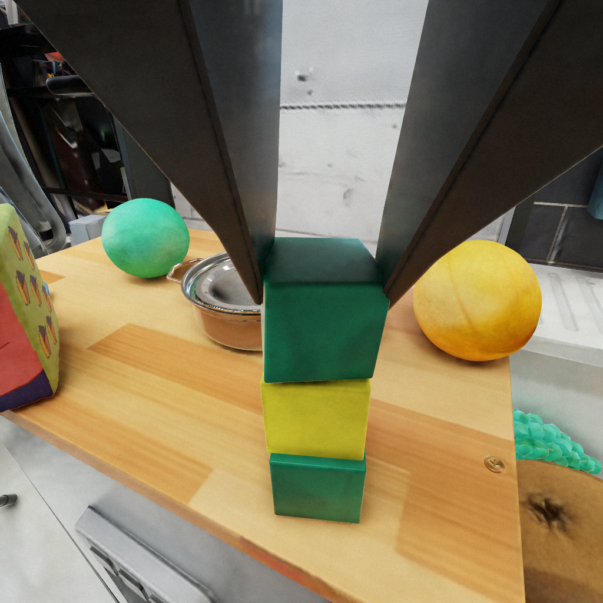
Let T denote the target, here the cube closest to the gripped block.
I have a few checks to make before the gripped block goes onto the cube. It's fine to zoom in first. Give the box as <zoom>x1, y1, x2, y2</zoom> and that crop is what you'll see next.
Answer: <zoom>200, 220, 460, 480</zoom>
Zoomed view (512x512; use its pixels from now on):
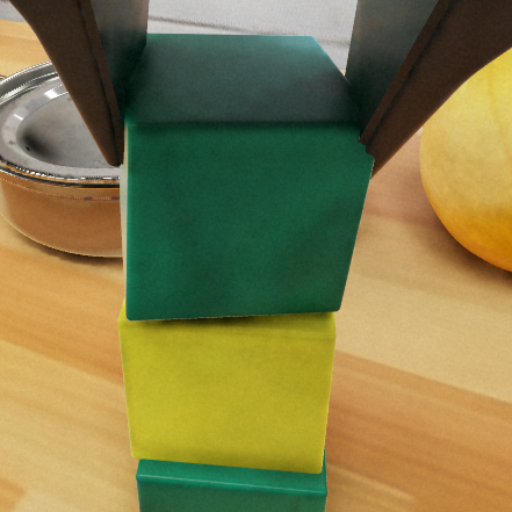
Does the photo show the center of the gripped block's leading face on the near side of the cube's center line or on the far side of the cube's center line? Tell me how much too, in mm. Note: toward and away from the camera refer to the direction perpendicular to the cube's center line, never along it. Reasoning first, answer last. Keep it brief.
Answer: Lower end at (219,250), cube at (232,258)
Gap along the axis ≈ 1.7 mm
Pushed straight on, it lands at (219,259)
Its miss has a component of 0.6 px to the near side
Scale that way ≈ 4.14 px/mm
Offset = 0.6 / 4.14 = 0.1 mm
Answer: Near side, 0.1 mm
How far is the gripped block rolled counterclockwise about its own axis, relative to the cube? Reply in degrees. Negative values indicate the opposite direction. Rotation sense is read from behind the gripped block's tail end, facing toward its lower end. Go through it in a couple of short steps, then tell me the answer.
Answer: Across its lower end, its midline runs from (122,253) to (312,247)
Matched to the cube, that would run from (124,238) to (315,261)
So it's rolled about 14° counterclockwise
Answer: 14
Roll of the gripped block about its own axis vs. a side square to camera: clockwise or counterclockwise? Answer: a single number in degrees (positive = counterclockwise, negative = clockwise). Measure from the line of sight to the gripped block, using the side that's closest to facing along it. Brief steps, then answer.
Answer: Across its lower end, its midline runs from (122,253) to (312,247)
Square to the camera, that would run from (123,240) to (315,260)
So it's rolled about 12° counterclockwise
Answer: 12
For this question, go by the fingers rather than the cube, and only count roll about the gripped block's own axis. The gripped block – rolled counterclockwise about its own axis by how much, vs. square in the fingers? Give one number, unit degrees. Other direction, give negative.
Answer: 13
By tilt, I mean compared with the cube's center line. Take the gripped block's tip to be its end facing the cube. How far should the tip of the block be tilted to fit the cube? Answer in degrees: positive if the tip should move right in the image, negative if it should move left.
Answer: +5°
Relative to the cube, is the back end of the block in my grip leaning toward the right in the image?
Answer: Yes
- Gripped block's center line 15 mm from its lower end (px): (227,165)
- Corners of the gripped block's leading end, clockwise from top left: (119,198), (289,195), (341,314), (125,324)
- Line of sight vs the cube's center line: 52 deg
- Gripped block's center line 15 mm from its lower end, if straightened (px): (218,164)
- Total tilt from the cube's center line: 5 deg
